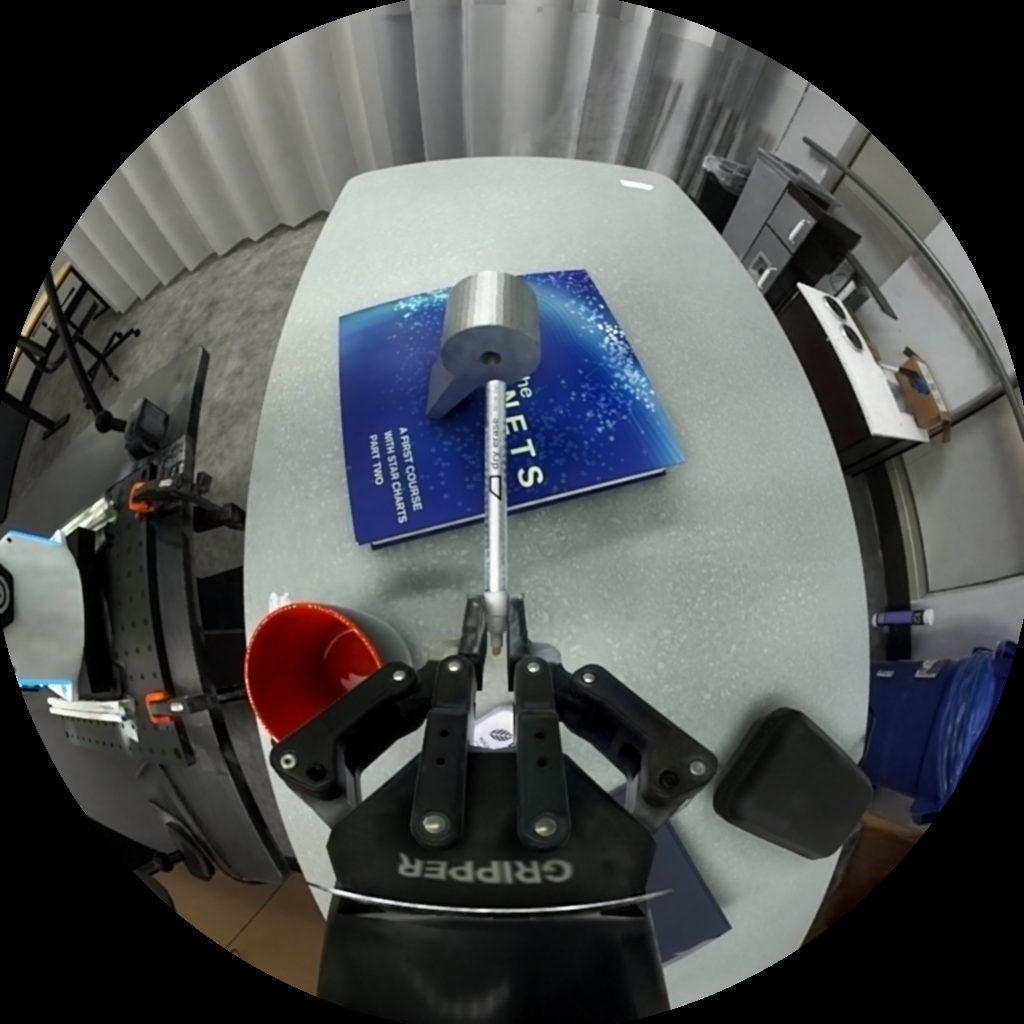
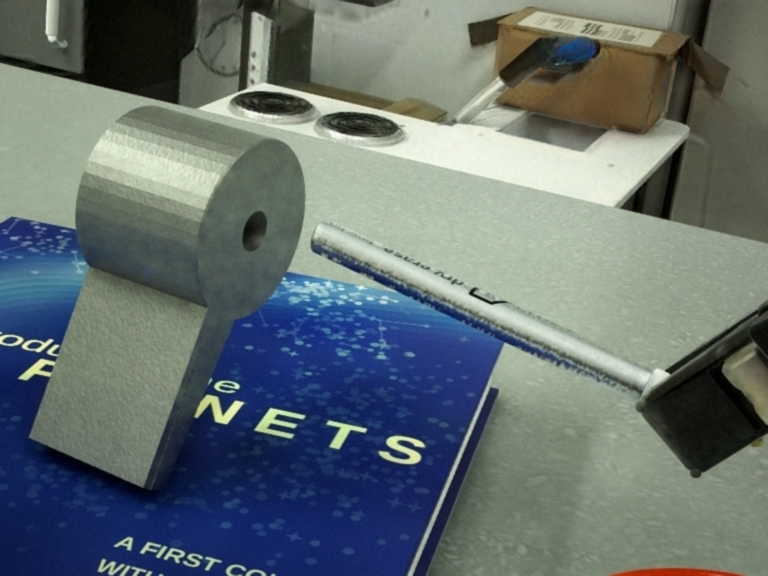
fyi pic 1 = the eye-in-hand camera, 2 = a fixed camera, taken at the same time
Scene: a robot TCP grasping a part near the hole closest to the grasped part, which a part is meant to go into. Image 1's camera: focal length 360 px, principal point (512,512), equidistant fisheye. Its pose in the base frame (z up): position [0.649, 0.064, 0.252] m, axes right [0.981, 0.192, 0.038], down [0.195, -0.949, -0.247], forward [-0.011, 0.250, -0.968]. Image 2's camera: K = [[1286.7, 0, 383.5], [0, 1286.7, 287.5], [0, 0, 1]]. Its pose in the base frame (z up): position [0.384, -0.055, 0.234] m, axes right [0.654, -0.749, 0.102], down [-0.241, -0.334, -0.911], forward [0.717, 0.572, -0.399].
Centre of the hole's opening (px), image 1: (490,358)
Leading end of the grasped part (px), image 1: (496,384)
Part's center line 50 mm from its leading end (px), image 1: (495,484)
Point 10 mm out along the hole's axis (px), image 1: (490,373)
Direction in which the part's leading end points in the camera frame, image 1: [-0.01, -0.99, 0.11]
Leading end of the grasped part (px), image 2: (319,235)
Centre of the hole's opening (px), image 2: (254,231)
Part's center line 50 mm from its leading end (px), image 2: (478,309)
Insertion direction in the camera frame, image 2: [-0.86, -0.28, 0.42]
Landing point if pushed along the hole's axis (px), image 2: (262,217)
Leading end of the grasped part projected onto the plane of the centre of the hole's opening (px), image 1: (496,354)

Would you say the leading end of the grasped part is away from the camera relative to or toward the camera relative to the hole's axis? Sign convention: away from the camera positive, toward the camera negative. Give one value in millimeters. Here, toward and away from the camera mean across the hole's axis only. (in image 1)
-3.4

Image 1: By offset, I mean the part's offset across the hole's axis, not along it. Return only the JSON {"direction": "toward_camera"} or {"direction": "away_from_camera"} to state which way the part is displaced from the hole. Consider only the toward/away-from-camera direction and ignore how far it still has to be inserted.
{"direction": "toward_camera"}

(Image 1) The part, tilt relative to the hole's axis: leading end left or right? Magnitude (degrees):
Left, 1°

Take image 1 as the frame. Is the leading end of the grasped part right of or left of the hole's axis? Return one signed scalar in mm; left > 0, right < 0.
-3.1

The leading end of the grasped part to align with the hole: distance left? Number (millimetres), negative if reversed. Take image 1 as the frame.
3.1

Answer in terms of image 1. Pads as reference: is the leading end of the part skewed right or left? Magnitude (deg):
Left, 1°

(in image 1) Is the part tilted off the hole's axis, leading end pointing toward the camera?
Yes

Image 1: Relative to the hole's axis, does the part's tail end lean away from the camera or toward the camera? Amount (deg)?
Away, 8°

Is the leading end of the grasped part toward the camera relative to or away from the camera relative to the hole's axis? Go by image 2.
Away

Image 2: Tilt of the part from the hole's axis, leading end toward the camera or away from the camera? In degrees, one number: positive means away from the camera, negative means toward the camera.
-4

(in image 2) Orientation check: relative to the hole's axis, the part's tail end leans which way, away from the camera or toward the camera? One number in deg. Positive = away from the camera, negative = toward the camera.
4
